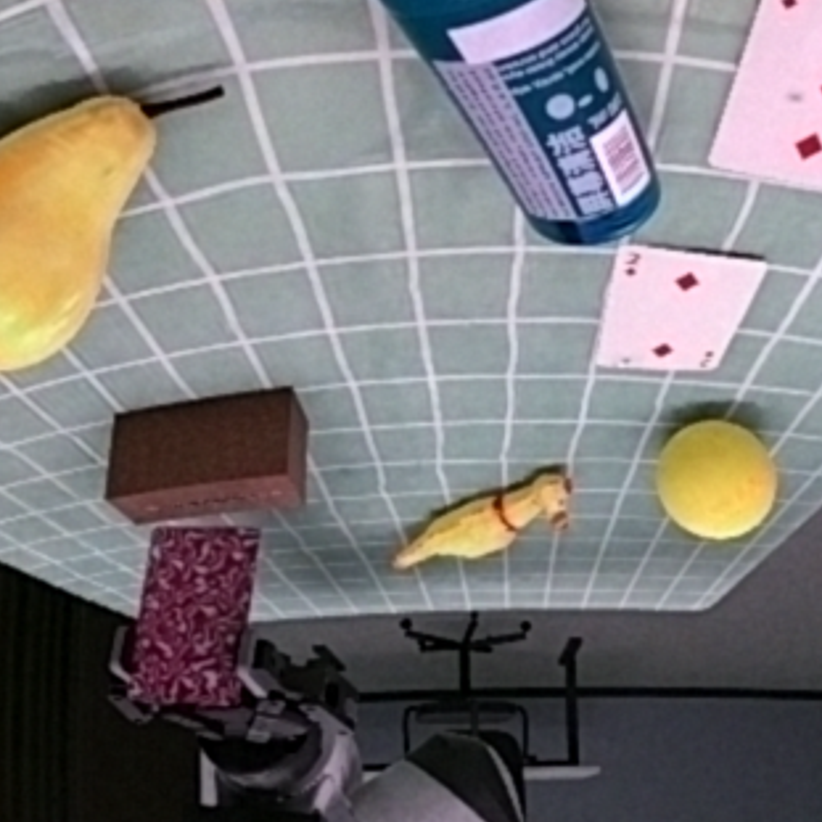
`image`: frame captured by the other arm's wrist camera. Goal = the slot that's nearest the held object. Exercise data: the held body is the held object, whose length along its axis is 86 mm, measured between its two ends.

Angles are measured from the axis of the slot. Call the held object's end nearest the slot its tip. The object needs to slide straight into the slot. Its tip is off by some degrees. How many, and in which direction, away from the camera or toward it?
3 degrees, toward the camera.
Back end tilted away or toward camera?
away
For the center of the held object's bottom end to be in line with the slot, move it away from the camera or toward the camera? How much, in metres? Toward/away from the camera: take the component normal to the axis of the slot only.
Can't tell exactly from this view: somewhere between 0.000 m and 0.015 m away. A closer look or another angle would help.
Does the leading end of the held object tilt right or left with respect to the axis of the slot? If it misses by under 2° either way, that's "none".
right
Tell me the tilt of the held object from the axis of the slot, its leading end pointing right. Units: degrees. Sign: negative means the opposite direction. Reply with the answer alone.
6
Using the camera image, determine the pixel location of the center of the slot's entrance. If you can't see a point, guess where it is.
(212, 501)
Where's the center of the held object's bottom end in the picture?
(206, 525)
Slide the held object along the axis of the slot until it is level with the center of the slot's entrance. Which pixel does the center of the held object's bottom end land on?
(208, 495)
